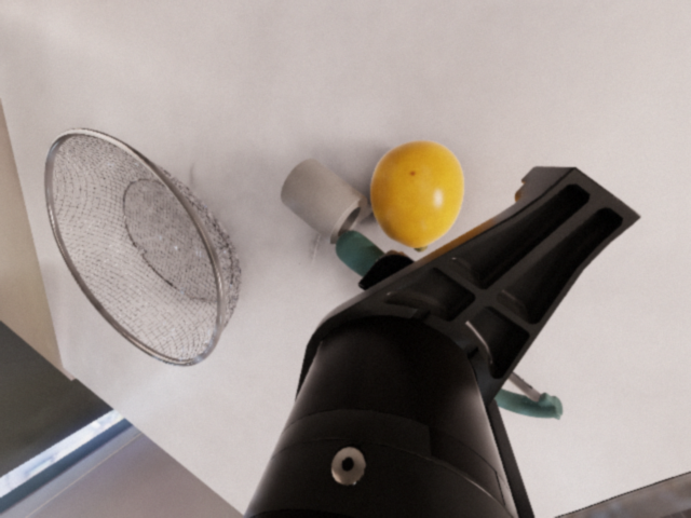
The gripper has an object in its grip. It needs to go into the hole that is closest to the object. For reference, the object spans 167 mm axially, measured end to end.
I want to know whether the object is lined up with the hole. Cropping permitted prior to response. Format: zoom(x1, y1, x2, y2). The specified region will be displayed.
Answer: zoom(300, 170, 410, 280)
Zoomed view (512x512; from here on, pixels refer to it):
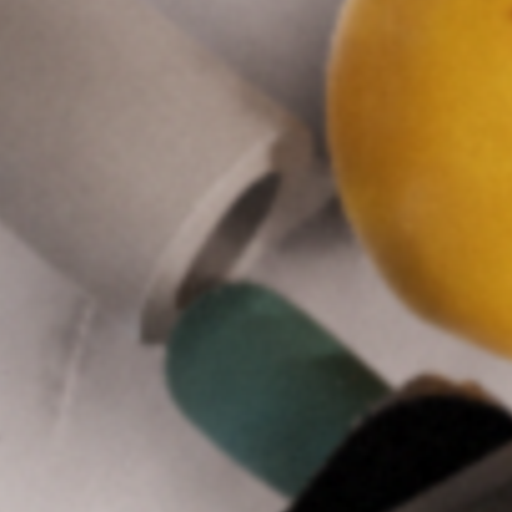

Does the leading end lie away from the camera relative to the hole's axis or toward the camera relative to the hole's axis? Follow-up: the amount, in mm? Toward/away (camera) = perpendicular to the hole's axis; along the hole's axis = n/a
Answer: Hard to tell from this view: probably between 8.0 mm toward and 4.0 mm away. I'd look again from closer, or from another side.
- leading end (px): [185, 316]
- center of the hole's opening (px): [228, 241]
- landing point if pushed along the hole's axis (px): [178, 310]
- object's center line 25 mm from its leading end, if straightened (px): [308, 418]
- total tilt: 2 deg
